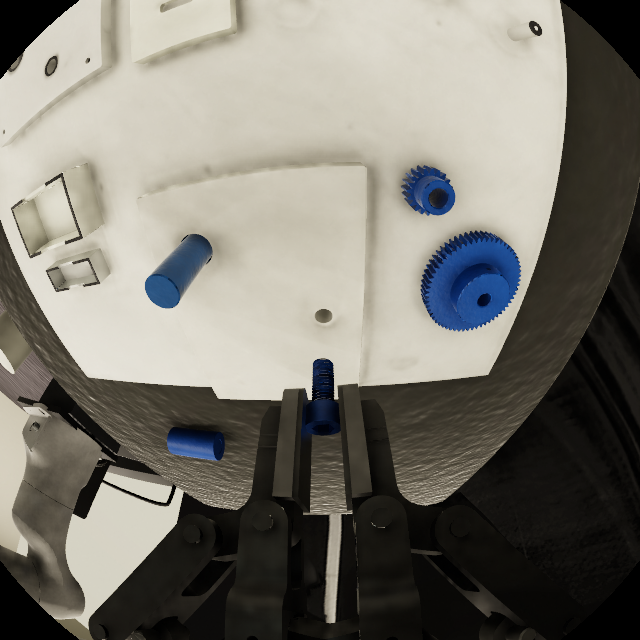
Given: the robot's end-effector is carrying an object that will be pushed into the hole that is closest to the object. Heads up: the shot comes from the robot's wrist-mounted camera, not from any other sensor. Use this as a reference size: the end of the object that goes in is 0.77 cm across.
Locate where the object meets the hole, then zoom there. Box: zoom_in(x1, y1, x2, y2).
zoom_in(210, 240, 460, 490)
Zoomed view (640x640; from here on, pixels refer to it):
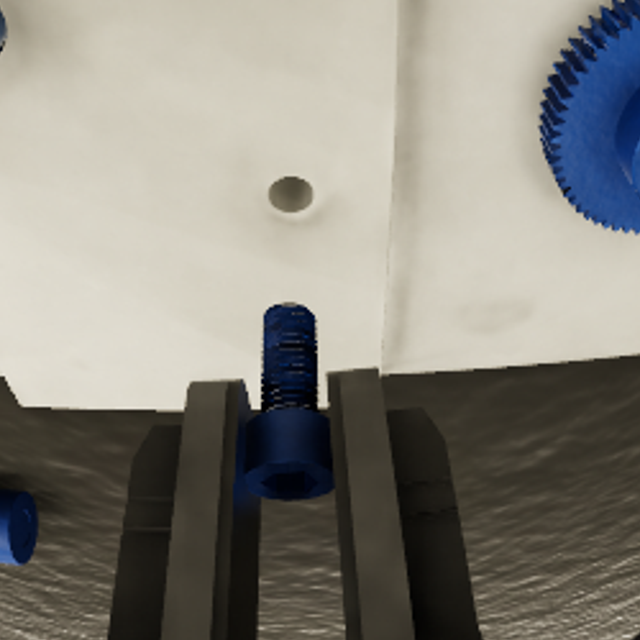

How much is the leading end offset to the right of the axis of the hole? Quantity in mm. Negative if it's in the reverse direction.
-0.3

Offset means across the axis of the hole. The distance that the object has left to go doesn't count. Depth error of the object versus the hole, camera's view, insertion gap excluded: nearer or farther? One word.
nearer

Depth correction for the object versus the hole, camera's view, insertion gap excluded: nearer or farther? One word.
farther

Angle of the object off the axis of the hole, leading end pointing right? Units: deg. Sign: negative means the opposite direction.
0

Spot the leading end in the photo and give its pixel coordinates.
(289, 318)

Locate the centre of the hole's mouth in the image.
(291, 195)

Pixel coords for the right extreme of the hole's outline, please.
(313, 195)

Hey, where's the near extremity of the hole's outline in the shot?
(291, 177)

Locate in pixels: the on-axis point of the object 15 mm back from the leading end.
(289, 405)

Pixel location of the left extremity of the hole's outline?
(268, 195)

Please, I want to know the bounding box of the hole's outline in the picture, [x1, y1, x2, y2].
[268, 177, 313, 212]

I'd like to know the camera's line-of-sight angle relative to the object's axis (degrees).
52

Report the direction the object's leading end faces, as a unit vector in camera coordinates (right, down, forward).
[0.00, -0.68, 0.73]

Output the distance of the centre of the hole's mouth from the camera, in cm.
14.2 cm

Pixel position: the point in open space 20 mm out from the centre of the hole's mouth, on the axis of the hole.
(291, 264)

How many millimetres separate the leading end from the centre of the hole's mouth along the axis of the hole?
42.0 mm

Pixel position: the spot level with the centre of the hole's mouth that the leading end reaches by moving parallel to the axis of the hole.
(289, 152)
